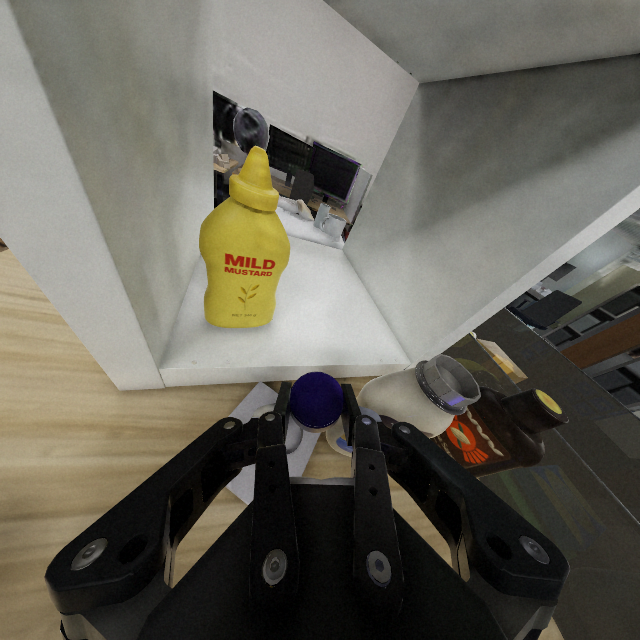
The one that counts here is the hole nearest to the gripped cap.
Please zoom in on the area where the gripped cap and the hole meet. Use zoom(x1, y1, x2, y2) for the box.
zoom(250, 360, 390, 500)
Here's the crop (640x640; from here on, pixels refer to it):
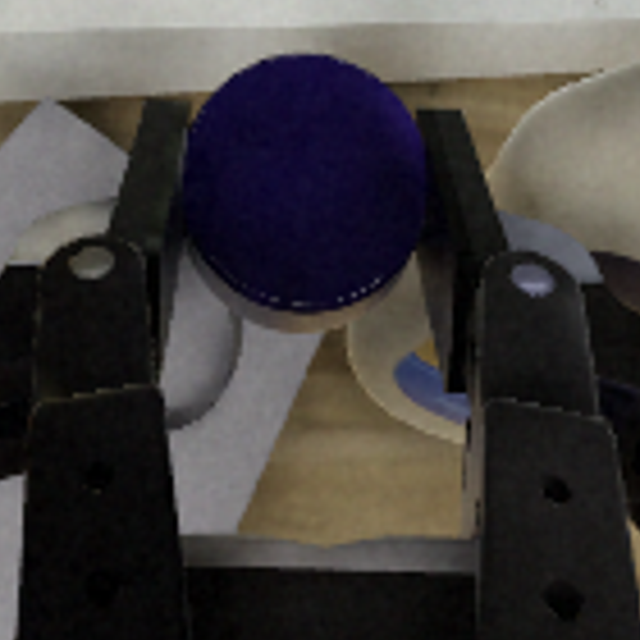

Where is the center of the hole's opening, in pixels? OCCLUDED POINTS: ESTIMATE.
(157, 327)

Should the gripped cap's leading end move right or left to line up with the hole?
left

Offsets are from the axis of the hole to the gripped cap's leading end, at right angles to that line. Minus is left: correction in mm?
-5.3 mm

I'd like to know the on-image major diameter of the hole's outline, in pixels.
201 px

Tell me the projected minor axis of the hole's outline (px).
175 px

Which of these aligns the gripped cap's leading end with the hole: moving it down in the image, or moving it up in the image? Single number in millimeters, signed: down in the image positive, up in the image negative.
-2.1

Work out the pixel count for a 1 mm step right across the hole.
4.3

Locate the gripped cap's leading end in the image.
(301, 197)

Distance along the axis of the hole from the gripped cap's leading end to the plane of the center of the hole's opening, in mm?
Unclear at this size: about 66 to 90 mm. A closer look would settle it.

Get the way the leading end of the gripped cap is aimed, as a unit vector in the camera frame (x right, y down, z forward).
[-0.07, 0.65, 0.76]

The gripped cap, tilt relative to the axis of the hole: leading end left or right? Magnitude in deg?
right, 16 degrees
